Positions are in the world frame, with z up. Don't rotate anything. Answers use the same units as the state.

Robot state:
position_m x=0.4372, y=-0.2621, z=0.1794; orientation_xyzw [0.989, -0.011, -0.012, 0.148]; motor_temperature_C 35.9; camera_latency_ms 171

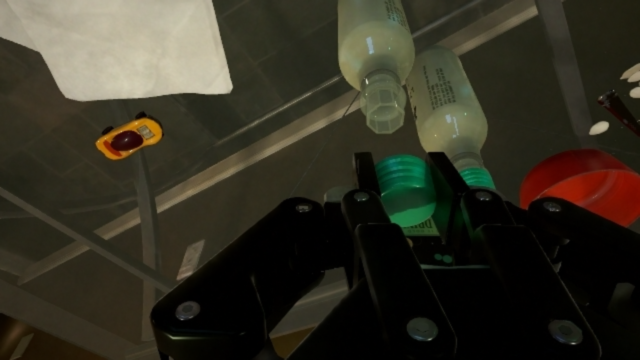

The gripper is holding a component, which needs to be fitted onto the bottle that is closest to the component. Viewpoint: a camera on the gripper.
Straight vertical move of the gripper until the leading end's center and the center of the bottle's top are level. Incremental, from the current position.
x=0.0000, y=0.0000, z=-0.0508
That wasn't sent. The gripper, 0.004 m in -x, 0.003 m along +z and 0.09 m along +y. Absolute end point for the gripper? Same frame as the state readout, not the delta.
x=0.4332, y=-0.1721, z=0.1824
